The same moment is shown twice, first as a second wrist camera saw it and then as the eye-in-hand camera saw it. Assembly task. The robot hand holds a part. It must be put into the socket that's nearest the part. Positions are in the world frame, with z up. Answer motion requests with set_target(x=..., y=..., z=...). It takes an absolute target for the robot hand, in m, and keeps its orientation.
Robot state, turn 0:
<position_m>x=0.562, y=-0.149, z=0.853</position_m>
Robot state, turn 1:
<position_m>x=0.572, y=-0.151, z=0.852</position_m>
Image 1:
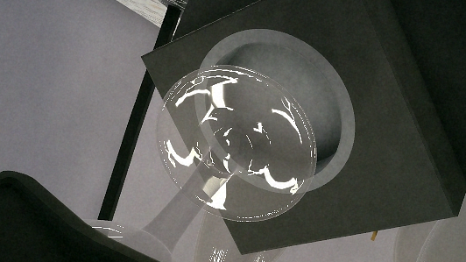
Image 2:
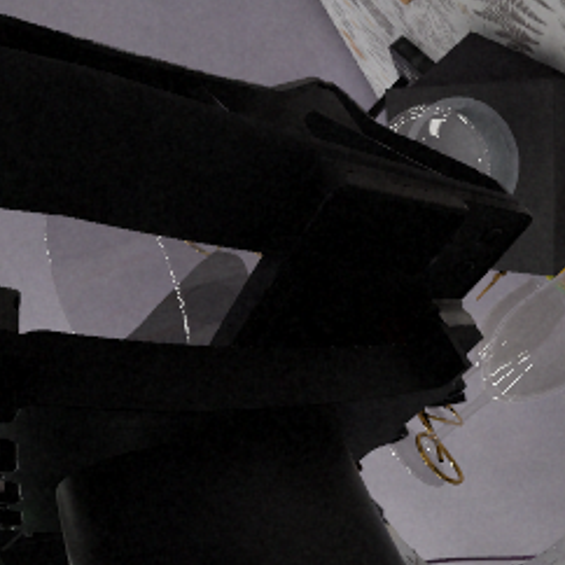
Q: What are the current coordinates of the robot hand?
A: x=0.572, y=-0.151, z=0.852
